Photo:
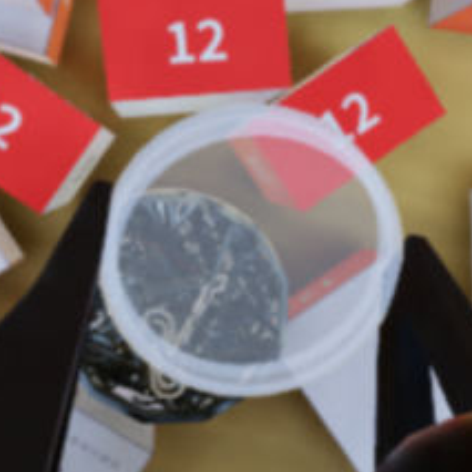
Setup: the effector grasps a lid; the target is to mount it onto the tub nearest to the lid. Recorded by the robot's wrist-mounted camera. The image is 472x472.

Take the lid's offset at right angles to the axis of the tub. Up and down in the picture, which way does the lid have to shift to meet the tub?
Down

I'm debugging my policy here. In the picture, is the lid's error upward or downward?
Upward

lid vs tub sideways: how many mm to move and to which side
14.2 mm, left

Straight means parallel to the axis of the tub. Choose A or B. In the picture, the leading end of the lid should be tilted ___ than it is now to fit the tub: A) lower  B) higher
A
